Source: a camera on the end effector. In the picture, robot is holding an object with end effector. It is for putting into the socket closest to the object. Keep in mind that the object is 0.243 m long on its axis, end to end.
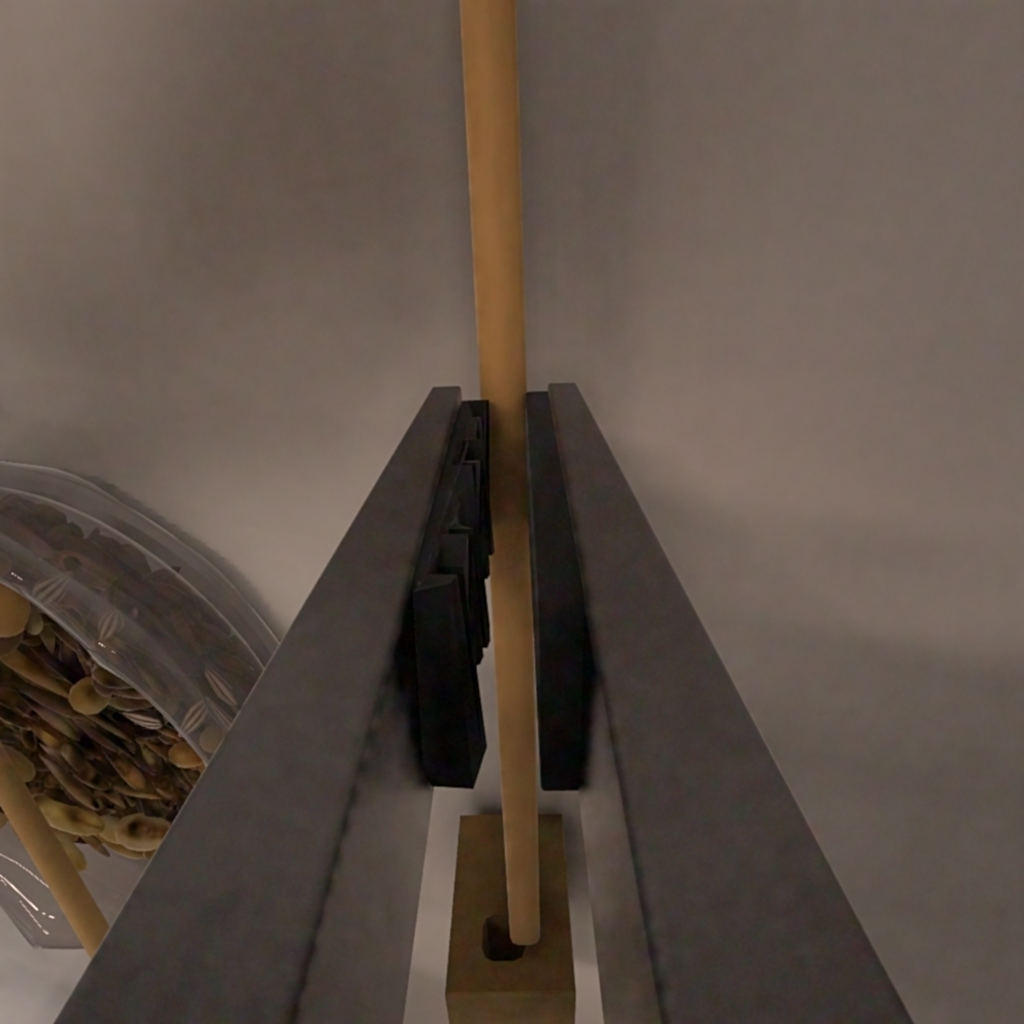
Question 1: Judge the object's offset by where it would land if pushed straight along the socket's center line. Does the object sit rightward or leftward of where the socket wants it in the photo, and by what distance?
Rightward, 5.1 mm

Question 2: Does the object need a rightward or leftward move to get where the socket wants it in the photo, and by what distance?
Leftward, 5.1 mm

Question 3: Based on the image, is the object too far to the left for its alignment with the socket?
No
